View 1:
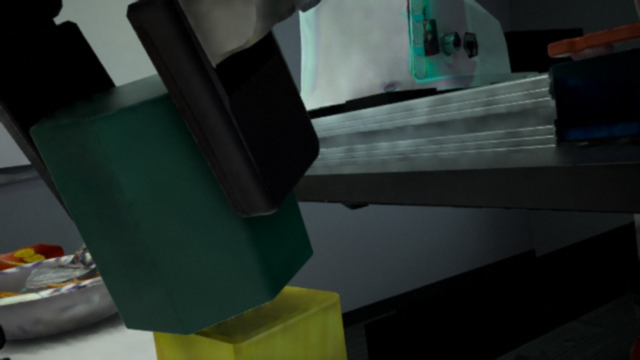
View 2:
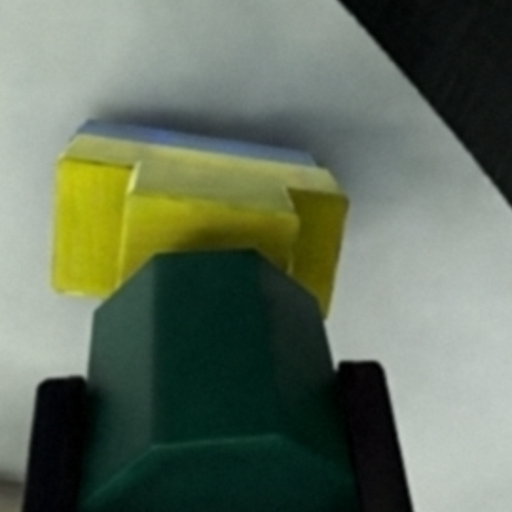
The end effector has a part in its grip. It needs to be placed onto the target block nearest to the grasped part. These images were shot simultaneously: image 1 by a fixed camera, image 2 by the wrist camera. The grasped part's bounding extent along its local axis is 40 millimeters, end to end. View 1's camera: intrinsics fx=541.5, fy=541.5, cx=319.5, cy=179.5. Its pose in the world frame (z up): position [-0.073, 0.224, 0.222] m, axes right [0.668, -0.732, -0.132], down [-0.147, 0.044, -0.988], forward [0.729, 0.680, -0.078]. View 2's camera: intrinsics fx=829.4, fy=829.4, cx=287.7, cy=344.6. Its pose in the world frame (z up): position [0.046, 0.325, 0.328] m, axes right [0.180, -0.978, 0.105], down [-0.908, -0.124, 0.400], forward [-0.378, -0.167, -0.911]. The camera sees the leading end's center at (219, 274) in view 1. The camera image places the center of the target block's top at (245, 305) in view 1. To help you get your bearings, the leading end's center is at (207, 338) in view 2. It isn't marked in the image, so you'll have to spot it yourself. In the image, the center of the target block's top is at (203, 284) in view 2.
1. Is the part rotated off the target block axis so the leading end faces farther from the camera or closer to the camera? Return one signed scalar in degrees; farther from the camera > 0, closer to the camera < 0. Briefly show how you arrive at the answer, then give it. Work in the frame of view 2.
Leading end at (207, 338)
30 mm back along its center line: (216, 474)
If it were straight, that would be at (211, 424)
The difference has a component of 55.7 px farther from the camera
At about 6.14 px/mm, that's 55.7 / 6.14 = 9.1 mm
Its tail end leans asin(9.1 / 30) = 18° that way, so its leading end points closer to the camera
=> -18
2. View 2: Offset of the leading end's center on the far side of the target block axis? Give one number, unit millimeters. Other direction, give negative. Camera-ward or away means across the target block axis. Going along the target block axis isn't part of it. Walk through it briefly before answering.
View 2: leading end at (207, 338), target block at (203, 284)
View 1: leading end at (219, 274), target block at (245, 305)
Let g be the gap along the axis, d the offset away from view 2's camera, and s the offset to the right in view 2
s ≈ 0.4 mm
In view 2 it looks 9.3 mm out along the axis: 0.33 g + 0.94 d = 9.3
In view 1 it looks 7.0 mm out along the axis: 0.96 g - 0.21 d - 0.19 s = 7.0
Solving: g = 8.9 mm, d = 6.8 mm
=> 6.8
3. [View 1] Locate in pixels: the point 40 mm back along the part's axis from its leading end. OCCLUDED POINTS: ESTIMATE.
(144, 87)
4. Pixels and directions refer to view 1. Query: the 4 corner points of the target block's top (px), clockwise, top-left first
(146, 319), (252, 280), (343, 291), (235, 342)
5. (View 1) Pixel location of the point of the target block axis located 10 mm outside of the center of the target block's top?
(239, 260)
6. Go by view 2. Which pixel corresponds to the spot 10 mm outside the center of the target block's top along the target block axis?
(204, 304)
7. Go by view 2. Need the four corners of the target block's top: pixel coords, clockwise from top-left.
(125, 188), (303, 215), (273, 371), (107, 350)
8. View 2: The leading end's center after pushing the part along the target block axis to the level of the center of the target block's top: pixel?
(207, 319)
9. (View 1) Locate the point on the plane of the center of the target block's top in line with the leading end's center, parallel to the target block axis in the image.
(225, 316)
